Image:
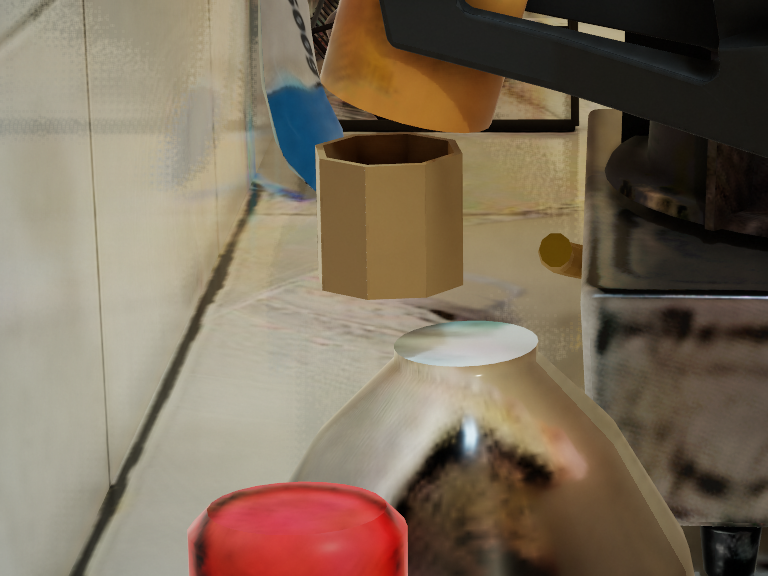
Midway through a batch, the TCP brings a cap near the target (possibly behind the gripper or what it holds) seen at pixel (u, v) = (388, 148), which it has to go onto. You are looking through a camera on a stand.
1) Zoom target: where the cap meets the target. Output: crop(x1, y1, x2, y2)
crop(230, 0, 560, 330)
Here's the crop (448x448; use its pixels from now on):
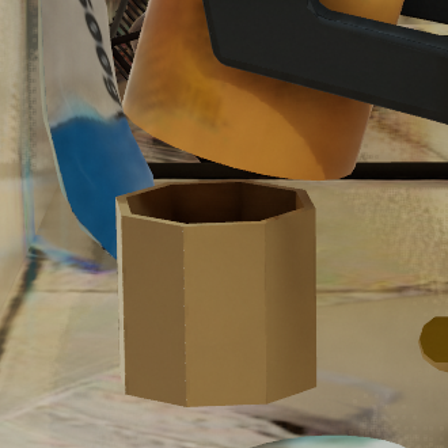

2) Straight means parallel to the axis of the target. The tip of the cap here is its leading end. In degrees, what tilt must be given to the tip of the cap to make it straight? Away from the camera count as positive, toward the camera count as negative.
-4°

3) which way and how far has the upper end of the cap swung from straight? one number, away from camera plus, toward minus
-4°

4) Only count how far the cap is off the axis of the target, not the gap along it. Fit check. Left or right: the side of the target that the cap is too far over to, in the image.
Right

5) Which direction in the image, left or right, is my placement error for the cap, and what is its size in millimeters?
Right, 3.5 mm

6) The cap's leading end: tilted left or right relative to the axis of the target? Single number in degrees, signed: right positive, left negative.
-16

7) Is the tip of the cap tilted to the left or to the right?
The tip is tilted to the left.

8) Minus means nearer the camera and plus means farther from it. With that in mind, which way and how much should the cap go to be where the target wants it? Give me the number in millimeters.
-8.0 mm

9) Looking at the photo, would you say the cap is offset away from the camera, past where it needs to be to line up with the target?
Yes
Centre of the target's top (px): [214, 202]
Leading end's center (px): [238, 135]
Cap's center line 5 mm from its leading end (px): [248, 101]
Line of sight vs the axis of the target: 77°
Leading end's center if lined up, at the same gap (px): [213, 147]
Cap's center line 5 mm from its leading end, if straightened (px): [238, 99]
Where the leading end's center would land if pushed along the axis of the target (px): [239, 188]
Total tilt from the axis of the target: 17°
